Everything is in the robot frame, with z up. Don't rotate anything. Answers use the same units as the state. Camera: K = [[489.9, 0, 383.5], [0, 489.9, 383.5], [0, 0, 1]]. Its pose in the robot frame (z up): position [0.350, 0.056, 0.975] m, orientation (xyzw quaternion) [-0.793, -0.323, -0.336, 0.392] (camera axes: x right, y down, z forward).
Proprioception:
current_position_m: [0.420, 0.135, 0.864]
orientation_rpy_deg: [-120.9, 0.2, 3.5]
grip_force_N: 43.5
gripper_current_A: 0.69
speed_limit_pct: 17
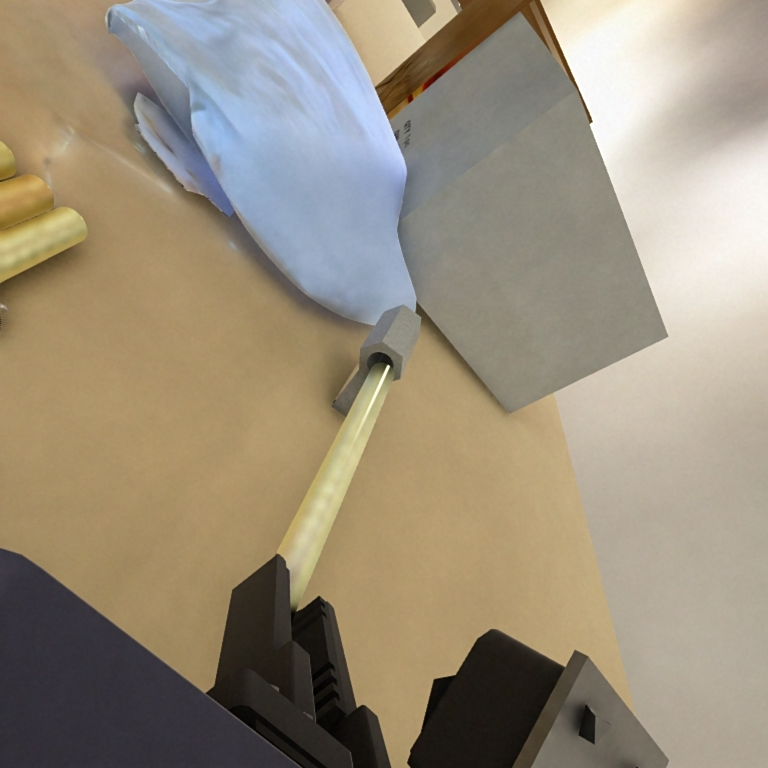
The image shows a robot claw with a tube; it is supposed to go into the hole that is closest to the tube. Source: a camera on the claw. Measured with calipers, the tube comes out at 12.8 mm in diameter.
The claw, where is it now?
[0.420, 0.135, 0.864]
